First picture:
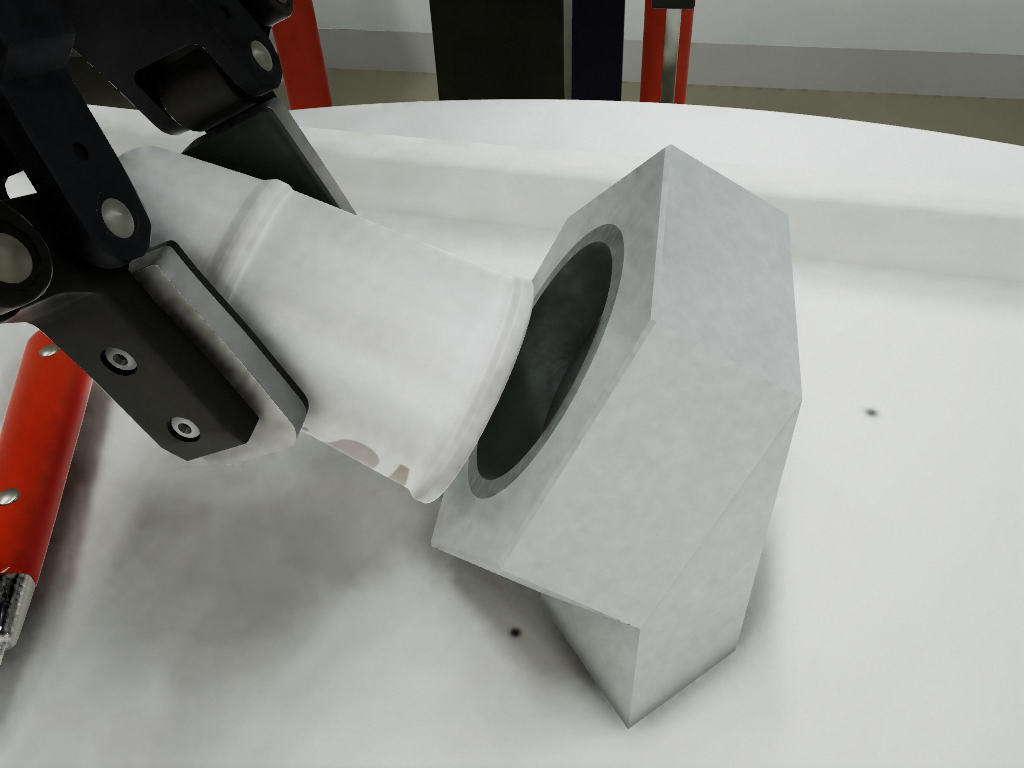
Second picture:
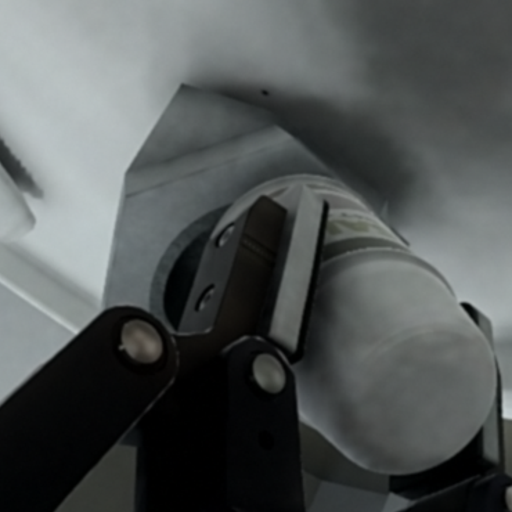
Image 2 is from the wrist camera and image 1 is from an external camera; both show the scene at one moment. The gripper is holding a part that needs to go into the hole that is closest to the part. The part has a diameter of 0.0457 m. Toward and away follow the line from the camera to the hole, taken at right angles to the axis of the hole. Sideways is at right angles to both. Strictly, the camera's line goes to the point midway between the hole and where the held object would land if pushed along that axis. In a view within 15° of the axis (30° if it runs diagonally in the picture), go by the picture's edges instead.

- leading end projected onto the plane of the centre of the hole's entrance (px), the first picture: (502, 402)
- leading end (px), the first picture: (477, 390)
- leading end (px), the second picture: (297, 267)
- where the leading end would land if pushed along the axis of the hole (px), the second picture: (292, 260)
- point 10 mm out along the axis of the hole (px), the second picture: (263, 318)
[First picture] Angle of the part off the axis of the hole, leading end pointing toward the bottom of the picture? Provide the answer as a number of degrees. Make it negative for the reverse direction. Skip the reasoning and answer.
-1
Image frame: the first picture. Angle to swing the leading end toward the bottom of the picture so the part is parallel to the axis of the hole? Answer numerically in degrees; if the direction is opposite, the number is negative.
1
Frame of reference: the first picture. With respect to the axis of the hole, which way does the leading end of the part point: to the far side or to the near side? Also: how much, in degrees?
near side, 3°
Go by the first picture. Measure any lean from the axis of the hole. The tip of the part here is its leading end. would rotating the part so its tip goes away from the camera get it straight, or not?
yes
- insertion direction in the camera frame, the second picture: [-0.22, -0.16, 0.96]
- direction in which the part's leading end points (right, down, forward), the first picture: [0.88, 0.42, 0.20]
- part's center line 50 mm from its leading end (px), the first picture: (221, 270)
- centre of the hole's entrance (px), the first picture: (539, 359)
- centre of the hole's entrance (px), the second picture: (256, 302)
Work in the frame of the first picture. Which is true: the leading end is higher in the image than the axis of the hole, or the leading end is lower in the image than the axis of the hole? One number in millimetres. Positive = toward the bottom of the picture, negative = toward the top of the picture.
10.1
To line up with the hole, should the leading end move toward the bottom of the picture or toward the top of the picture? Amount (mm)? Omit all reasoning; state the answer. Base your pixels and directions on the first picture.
up, 10.1 mm
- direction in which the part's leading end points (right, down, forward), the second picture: [-0.27, -0.14, 0.95]
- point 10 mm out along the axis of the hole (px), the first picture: (489, 334)
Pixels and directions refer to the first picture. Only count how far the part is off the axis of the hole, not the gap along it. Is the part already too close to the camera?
No
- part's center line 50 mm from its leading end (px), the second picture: (375, 352)
